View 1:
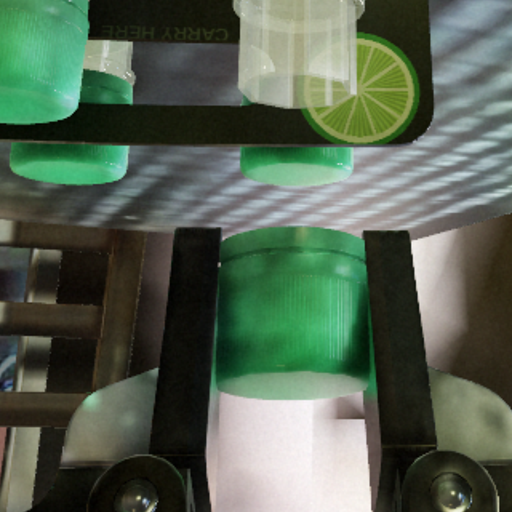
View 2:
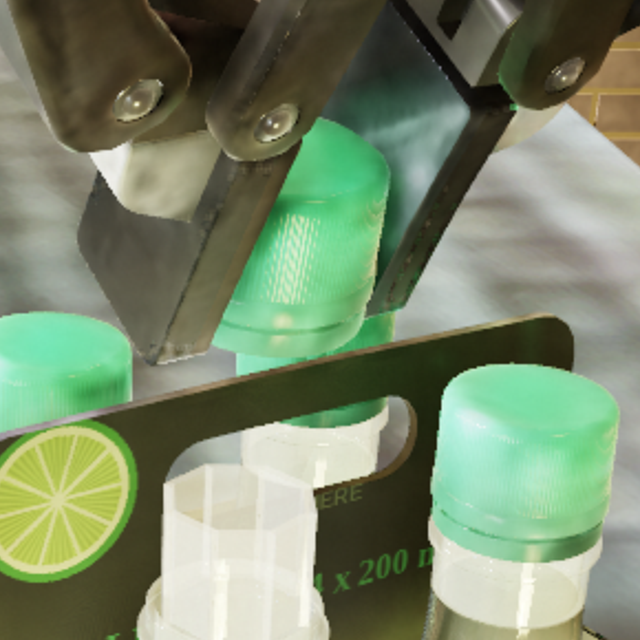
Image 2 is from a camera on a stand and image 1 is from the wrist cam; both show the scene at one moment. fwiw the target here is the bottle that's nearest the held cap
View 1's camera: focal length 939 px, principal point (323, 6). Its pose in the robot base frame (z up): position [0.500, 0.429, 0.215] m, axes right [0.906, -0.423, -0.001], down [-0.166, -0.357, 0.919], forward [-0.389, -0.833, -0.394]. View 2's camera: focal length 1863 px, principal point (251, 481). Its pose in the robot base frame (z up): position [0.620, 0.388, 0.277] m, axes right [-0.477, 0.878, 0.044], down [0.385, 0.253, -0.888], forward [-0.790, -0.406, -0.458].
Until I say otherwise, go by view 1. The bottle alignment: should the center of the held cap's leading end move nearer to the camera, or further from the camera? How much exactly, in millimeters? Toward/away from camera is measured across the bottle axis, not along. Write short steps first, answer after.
View 1: leading end at (293, 251), bottle at (298, 91)
View 2: leading end at (261, 304), bottle at (239, 498)
Let g be the gap along the axis, d the offset away from view 1's camera, and s the offset to the right in view 1
s ≈ -0.5 mm
In view 1 it looks 25.9 mm out along the axis: 0.95 g + 0.31 d = 25.9
In view 2 it looks 1.6 mm across the axis (right is positive): -0.58 d - 0.81 s = 1.6
Solving: g = 27.9 mm, d = -2.1 mm
Answer: further, 2.1 mm
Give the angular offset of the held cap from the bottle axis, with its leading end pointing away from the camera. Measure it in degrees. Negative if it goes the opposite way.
+9
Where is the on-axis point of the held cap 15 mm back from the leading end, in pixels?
(292, 347)
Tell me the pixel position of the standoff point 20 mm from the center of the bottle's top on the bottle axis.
(296, 205)
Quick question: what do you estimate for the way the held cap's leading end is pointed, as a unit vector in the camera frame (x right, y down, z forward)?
[-0.01, -0.84, 0.54]
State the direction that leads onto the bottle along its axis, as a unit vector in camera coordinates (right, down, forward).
[0.00, -0.92, 0.39]
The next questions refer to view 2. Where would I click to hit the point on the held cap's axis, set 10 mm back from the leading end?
(272, 232)
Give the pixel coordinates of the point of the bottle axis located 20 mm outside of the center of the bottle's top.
(246, 358)
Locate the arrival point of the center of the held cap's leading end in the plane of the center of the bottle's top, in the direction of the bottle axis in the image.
(251, 503)
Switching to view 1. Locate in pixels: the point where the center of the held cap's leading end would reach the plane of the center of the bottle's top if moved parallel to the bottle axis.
(295, 87)
